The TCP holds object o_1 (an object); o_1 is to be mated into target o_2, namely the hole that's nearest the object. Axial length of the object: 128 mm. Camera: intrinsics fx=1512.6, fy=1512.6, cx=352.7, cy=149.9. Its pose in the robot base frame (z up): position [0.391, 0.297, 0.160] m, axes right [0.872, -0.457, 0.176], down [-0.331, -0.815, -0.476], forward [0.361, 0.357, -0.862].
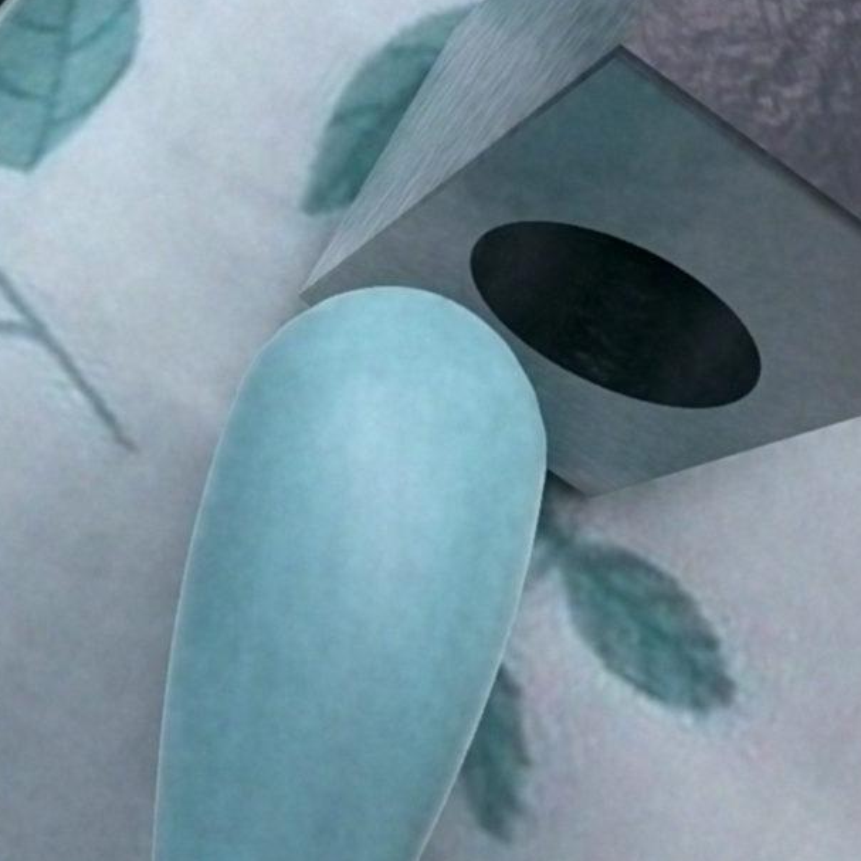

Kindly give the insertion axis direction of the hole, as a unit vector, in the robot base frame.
[0.82, 0.58, 0.00]
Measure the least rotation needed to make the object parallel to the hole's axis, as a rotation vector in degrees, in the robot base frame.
[-2, 2, -12]
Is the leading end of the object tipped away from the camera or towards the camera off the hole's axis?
towards
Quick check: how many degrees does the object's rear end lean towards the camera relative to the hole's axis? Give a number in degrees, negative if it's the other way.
-4
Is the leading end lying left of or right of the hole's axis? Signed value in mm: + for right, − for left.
-18.1
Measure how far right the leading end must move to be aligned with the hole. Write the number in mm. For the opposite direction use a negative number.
18.1
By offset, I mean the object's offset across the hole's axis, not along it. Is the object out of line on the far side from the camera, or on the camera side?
On the camera side, 2.5 mm.
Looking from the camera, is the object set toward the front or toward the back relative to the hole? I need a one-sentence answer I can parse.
It is set toward the front.
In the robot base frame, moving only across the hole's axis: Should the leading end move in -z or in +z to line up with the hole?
-z
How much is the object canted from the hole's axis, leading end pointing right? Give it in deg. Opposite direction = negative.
-11
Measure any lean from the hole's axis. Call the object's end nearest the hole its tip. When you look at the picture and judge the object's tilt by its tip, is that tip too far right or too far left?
The tip is too far left.
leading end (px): [426, 302]
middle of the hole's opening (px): [610, 318]
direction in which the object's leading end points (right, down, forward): [0.27, -0.84, 0.47]
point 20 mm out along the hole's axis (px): [538, 477]
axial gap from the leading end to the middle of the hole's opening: 9.4 mm
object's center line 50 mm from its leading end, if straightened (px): [186, 753]
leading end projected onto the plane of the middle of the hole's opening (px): [463, 232]
